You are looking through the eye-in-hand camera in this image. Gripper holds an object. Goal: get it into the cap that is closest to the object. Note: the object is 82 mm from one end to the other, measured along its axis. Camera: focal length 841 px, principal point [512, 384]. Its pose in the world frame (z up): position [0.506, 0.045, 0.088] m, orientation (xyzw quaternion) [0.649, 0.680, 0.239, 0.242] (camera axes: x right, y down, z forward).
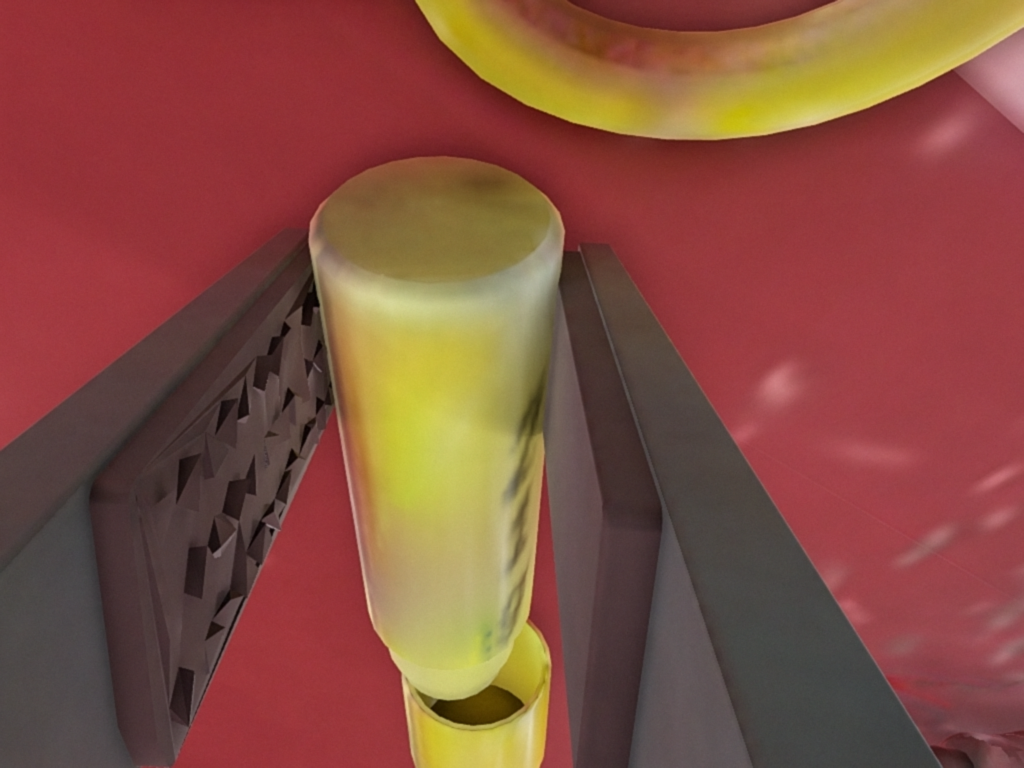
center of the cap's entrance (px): [476, 663]
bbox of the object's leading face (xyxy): [398, 602, 504, 700]
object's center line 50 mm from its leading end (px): [445, 443]
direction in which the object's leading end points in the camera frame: [-0.03, 0.72, 0.70]
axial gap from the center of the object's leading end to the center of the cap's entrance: 1.2 mm
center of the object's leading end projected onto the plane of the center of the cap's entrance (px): [452, 653]
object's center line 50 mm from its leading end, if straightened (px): [439, 420]
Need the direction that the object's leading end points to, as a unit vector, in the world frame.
[1.00, 0.01, -0.08]
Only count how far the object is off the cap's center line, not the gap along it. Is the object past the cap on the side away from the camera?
Yes
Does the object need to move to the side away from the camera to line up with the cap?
No
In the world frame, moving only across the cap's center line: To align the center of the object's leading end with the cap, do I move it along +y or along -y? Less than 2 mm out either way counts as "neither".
+y
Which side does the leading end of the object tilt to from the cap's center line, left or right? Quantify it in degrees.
left, 1°
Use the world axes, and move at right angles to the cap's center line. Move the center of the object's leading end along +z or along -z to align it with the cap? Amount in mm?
+z, 1.8 mm
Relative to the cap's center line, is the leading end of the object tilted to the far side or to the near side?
far side
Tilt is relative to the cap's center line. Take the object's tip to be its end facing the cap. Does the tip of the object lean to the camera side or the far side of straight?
It leans to the far side, by 5°.
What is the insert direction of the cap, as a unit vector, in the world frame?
[1.00, 0.03, 0.00]
